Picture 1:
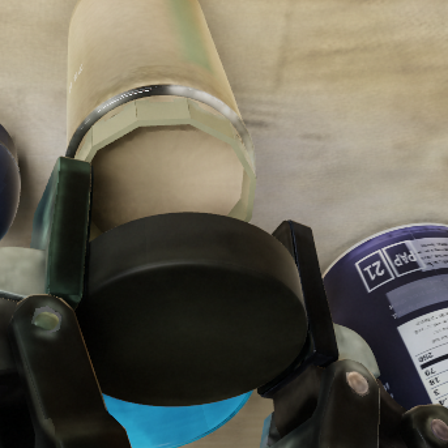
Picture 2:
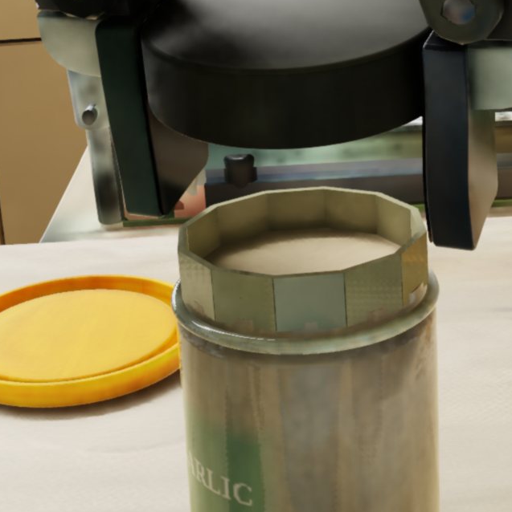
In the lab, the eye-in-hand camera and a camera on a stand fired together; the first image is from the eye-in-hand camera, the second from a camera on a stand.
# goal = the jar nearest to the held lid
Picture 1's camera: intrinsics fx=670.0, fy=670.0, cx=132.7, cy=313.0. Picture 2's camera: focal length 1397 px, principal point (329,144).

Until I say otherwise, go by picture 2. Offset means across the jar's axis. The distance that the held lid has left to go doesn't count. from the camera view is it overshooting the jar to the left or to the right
to the right
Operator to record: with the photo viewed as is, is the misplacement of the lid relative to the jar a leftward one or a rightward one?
Rightward
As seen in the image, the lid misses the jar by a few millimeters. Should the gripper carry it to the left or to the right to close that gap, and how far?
To the left, 1.4 mm
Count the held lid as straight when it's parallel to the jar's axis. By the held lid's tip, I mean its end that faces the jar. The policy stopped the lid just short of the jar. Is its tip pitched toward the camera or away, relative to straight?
Its tip is pitched away from the camera.
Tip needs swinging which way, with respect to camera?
Toward the camera.
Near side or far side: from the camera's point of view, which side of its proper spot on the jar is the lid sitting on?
Near side
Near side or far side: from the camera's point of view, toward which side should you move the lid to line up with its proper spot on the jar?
Far side
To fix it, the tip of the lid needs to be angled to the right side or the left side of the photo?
It needs to be angled to the left side.
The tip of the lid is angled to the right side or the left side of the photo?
It is angled to the right side.
